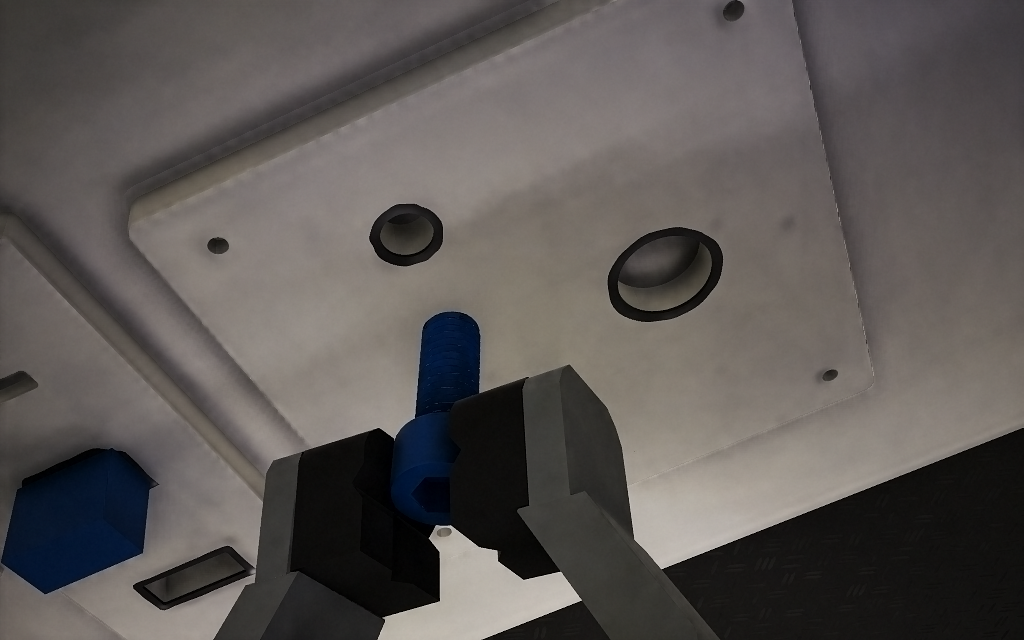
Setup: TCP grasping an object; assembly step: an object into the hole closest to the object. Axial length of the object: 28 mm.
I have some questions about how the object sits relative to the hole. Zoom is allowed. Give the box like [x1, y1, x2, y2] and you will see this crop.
[220, 0, 770, 550]
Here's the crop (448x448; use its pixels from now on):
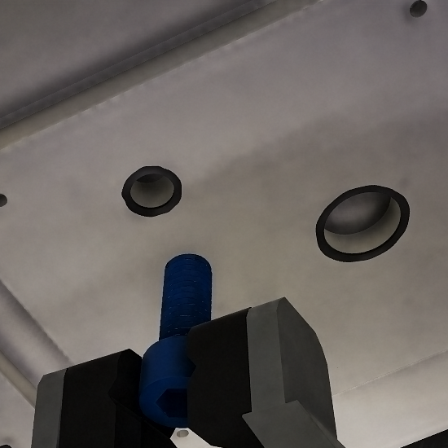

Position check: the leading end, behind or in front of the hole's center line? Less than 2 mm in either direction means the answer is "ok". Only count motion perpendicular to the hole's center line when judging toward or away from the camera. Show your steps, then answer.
Leading end at (188, 270), hole at (152, 191)
Gap along the axis ≈ 35.0 mm
Pushed straight in, it lands at (164, 157)
Its miss has a component of 32.1 px toward the viewer
Scale that way ≈ 4.02 px/mm
Offset = 32.1 / 4.02 = 8.0 mm
Answer: In front

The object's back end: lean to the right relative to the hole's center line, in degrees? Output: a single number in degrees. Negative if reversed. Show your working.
Leading end at (188, 270)
20 mm back along its center line: (183, 361)
If it were straight, that would be at (206, 356)
The difference has a component of 23.5 px to the left
At about 6.54 px/mm, that's 23.5 / 6.54 = 3.6 mm
Its back end leans asin(3.6 / 20) = 10° that way, so its leading end points to the right
Answer: -10
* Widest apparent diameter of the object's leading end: 48 px
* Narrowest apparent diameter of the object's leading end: 34 px
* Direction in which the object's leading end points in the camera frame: [-0.01, -0.69, 0.73]
